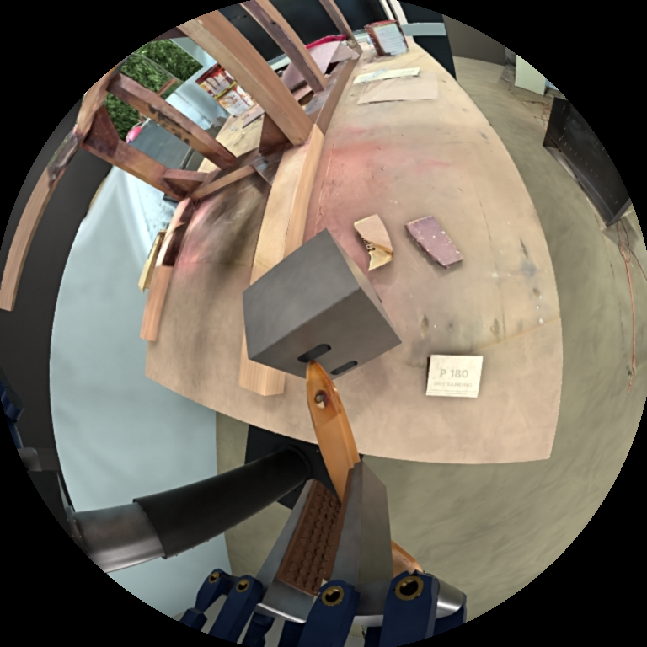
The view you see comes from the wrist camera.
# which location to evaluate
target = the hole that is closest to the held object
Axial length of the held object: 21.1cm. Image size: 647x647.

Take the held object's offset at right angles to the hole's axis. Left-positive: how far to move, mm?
-3 mm
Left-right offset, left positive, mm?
3 mm
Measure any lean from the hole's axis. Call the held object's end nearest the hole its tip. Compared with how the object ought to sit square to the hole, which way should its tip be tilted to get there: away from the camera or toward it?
Toward it
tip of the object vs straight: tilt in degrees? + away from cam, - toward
+13°
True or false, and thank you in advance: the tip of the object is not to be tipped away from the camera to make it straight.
True
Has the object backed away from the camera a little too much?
Yes
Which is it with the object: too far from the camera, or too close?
Too far from the camera, 5 mm.
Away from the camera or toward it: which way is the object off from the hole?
away
